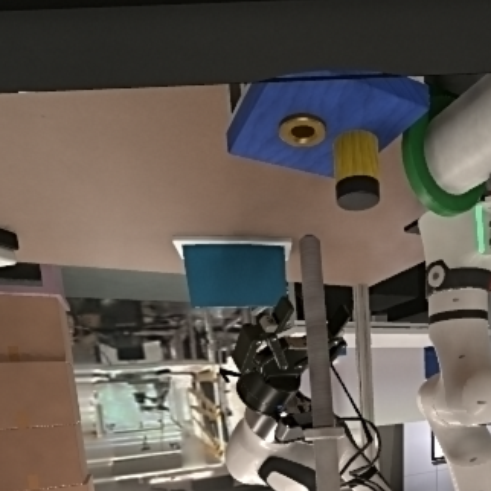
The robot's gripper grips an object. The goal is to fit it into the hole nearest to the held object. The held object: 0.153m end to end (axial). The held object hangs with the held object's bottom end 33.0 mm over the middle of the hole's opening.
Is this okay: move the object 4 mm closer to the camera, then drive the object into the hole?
Not yet. Tilt the object's rear end 8 degrees farther from the camera, pivoting on its leading end. Then make that move, and guide it straight in.
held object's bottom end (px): (309, 237)
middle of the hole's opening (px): (303, 134)
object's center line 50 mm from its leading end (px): (319, 370)
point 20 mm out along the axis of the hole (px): (307, 195)
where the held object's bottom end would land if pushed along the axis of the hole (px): (302, 141)
